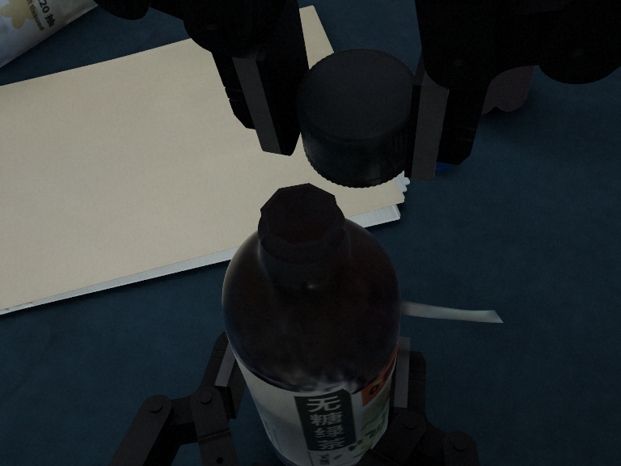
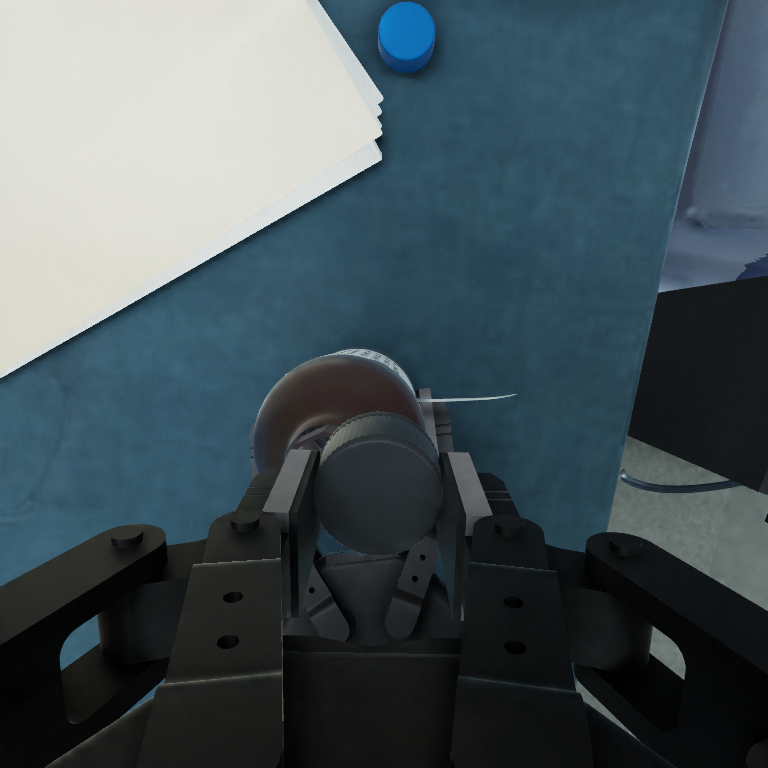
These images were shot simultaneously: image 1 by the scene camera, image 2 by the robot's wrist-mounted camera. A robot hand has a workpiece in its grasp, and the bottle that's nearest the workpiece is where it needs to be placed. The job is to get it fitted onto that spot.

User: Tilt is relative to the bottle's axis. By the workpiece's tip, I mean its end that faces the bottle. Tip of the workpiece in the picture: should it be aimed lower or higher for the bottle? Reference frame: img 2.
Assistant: lower

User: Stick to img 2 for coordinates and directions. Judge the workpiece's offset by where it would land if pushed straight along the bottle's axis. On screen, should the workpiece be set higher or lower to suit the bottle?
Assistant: lower
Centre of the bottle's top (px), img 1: (300, 214)
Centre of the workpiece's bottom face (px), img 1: (360, 139)
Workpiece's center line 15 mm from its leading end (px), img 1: (358, 103)
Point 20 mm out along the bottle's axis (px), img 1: (295, 169)
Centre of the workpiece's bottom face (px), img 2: (379, 467)
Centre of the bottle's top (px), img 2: (326, 472)
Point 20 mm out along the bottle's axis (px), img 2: (318, 488)
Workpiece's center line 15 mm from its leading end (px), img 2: (378, 491)
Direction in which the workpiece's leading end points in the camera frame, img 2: [0.01, -0.24, 0.97]
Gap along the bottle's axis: 28.0 mm
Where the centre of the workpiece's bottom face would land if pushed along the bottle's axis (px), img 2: (381, 448)
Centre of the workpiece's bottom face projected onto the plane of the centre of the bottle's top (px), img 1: (360, 205)

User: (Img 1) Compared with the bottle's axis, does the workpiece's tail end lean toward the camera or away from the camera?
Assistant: Toward

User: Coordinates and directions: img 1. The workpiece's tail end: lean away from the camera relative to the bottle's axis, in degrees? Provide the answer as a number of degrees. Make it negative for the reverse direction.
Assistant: -9
